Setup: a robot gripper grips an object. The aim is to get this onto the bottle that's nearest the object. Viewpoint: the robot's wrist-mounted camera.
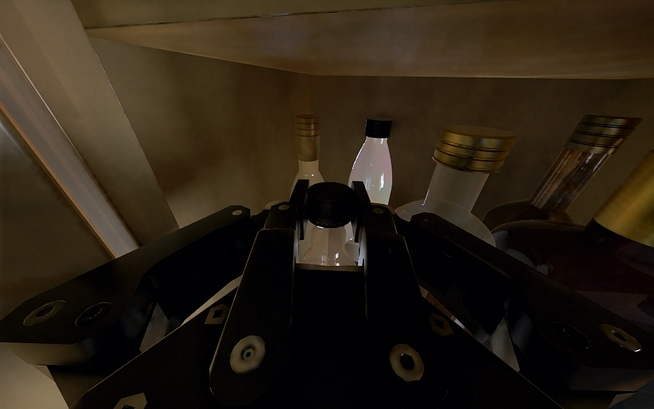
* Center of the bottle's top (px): x=328, y=231
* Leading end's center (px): x=329, y=215
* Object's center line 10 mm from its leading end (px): x=329, y=202
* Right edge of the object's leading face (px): x=351, y=216
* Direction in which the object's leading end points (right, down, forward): [-0.03, 0.88, 0.47]
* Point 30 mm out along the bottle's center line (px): x=329, y=194
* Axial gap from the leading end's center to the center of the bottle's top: 13.8 mm
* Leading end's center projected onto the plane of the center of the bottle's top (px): x=328, y=231

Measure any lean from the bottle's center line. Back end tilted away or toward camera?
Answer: away

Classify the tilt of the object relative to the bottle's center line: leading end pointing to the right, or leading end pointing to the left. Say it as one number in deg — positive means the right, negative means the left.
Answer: -0.1
